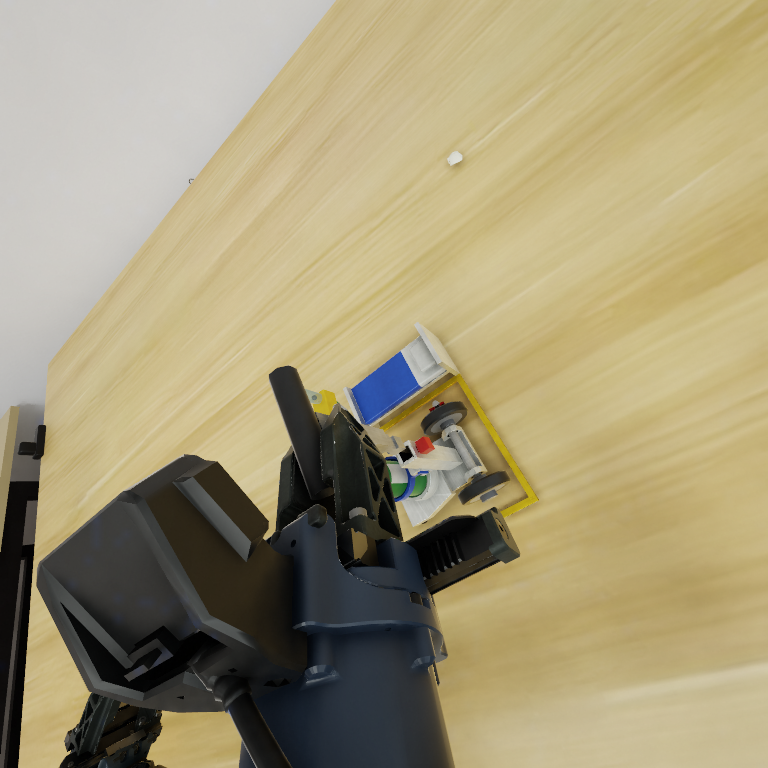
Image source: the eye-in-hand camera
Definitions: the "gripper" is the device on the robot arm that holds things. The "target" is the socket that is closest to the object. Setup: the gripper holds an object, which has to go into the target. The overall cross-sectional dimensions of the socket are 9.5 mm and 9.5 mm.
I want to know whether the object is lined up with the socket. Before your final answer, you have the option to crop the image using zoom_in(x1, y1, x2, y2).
zoom_in(340, 380, 440, 480)
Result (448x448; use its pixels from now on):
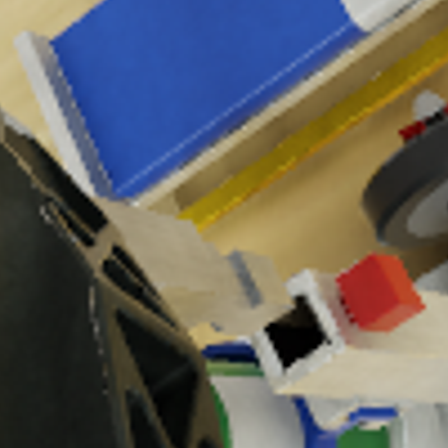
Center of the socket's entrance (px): (289,330)
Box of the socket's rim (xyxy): [252, 287, 327, 374]
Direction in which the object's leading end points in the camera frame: [0.45, 0.23, 0.86]
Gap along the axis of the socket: 17 mm
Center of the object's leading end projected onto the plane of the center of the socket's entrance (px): (321,306)
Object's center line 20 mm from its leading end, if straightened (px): (199,288)
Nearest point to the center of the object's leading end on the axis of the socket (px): (235,324)
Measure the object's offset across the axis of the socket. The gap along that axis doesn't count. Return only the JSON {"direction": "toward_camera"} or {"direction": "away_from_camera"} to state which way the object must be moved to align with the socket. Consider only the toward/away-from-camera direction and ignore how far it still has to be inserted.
{"direction": "away_from_camera"}
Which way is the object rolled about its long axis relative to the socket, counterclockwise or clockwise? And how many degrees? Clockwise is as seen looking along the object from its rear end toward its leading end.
0 degrees
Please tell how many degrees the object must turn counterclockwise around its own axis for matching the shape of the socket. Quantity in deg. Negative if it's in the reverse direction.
0
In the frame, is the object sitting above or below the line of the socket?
Above
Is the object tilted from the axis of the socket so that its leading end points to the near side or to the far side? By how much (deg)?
5 degrees to the far side
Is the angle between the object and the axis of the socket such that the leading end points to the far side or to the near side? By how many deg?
5 degrees to the far side
